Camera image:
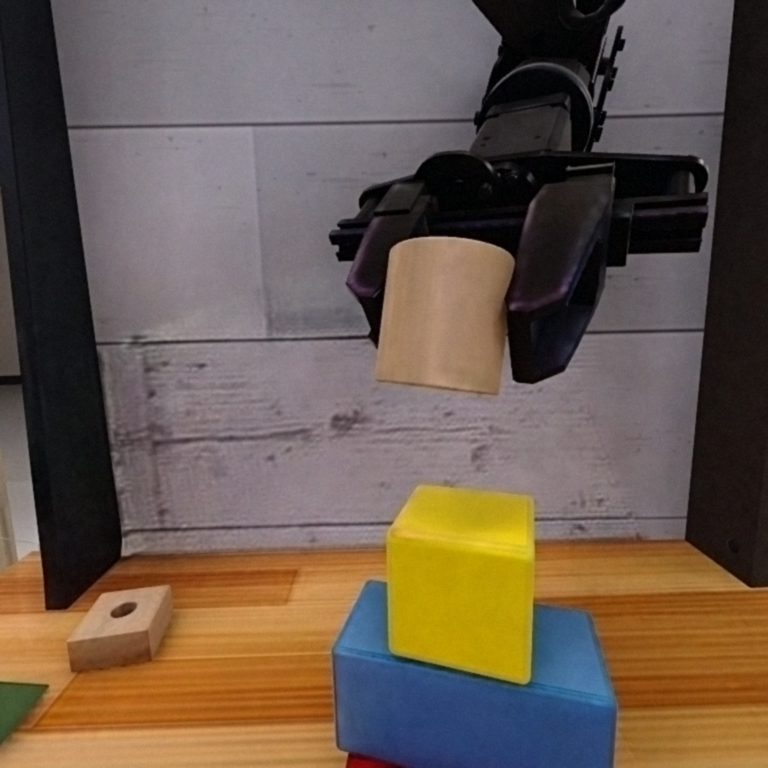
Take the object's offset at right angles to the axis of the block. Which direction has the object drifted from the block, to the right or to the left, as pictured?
It has drifted to the left.
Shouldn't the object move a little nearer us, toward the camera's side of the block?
Yes
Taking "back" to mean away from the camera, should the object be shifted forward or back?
forward
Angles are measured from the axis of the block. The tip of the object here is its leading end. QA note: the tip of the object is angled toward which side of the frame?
Left
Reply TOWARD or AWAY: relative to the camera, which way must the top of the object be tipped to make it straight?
TOWARD
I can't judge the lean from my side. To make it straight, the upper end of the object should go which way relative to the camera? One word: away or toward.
toward
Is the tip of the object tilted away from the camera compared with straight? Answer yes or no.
no
